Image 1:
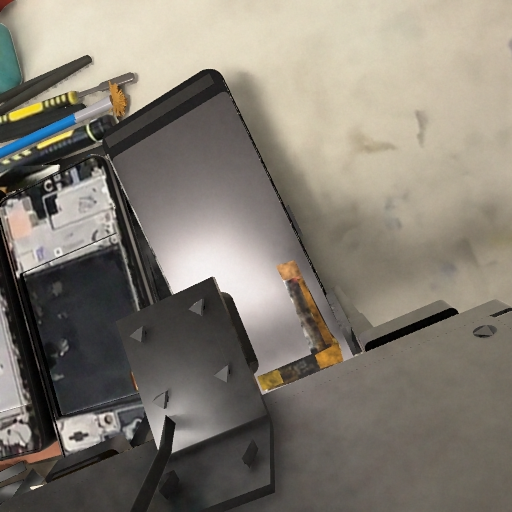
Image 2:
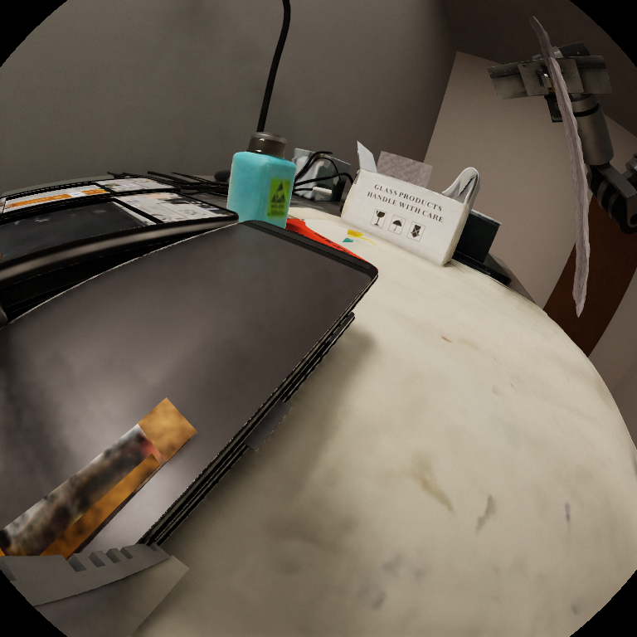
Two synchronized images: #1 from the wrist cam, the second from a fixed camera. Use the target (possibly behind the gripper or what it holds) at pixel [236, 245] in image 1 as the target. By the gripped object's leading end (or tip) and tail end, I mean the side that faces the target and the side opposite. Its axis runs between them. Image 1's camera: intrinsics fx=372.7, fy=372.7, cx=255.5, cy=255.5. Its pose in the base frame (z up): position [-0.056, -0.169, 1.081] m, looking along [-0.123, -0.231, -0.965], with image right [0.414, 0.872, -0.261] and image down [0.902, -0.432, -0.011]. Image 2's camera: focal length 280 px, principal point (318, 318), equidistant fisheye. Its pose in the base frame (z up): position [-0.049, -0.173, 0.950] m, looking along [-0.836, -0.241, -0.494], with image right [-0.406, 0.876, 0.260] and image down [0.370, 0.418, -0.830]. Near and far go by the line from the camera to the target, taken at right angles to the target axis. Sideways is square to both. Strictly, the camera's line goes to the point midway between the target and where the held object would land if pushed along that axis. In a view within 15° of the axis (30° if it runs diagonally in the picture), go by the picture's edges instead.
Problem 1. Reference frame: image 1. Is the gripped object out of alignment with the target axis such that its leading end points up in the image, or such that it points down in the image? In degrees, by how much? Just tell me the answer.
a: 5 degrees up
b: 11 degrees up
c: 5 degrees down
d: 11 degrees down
a

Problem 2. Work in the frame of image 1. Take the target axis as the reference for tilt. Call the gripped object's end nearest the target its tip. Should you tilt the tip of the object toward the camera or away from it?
toward

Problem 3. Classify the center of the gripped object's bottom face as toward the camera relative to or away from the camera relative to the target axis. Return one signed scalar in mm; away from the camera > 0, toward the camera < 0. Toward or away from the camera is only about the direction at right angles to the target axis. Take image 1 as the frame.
3.6

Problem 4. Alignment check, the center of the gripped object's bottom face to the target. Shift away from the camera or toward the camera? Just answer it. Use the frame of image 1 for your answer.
toward

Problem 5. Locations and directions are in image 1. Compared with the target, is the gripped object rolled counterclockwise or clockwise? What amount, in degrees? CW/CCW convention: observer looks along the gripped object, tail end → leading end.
clockwise, 1 degree
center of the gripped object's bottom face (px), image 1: (222, 244)
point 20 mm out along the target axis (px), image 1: (223, 244)
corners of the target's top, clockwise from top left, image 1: (133, 159), (236, 95), (358, 348), (235, 397)
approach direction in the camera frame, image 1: [0.26, 0.01, 0.97]
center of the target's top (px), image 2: (181, 356)
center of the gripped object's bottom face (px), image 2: (178, 318)
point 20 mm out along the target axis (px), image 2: (180, 295)
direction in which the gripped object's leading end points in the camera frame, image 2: [-0.22, 0.79, 0.58]
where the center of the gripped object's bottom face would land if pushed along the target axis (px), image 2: (179, 348)
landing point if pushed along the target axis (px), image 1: (229, 245)

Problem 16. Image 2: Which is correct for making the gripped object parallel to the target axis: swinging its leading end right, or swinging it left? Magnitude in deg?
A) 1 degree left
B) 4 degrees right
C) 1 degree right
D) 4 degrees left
D
